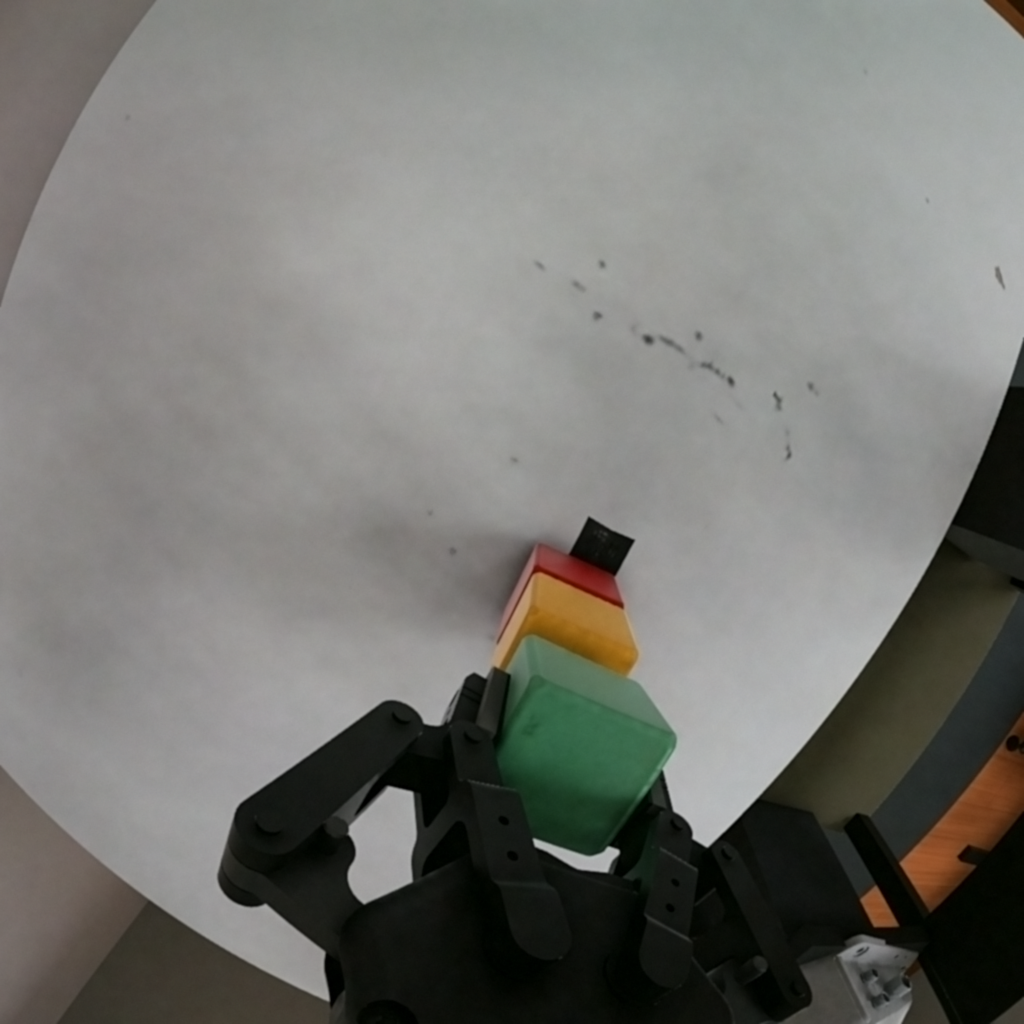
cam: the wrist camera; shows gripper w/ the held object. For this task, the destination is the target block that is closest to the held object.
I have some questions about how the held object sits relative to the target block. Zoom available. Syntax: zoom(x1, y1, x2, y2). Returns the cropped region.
zoom(410, 590, 710, 890)
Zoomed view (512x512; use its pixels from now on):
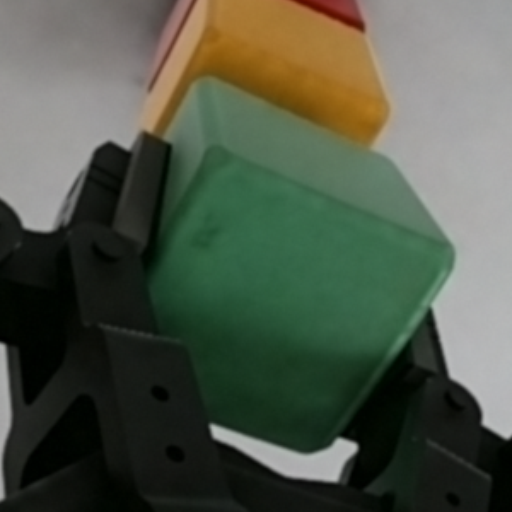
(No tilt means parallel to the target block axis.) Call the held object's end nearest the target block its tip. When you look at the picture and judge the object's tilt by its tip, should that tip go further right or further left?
The tip should go further right.
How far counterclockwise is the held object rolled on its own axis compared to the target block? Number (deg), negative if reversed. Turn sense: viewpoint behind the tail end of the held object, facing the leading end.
-2.1
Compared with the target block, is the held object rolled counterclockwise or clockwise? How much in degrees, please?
2.1 degrees clockwise
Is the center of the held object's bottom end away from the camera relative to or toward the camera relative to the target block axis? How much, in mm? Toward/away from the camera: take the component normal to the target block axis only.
3.0 mm away
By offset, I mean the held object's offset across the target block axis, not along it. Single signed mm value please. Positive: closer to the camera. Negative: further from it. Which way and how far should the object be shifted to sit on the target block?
3.0
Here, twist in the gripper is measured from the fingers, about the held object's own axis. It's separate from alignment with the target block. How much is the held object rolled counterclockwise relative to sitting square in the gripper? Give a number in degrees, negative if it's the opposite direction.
+2.3
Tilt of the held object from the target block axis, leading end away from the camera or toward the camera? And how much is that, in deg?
9.1 degrees away
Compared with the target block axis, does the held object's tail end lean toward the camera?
yes
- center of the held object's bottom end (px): (246,210)
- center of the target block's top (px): (256,156)
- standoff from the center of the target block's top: 18.3 mm
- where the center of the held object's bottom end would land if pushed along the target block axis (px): (247,167)
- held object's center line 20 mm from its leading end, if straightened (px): (246,265)
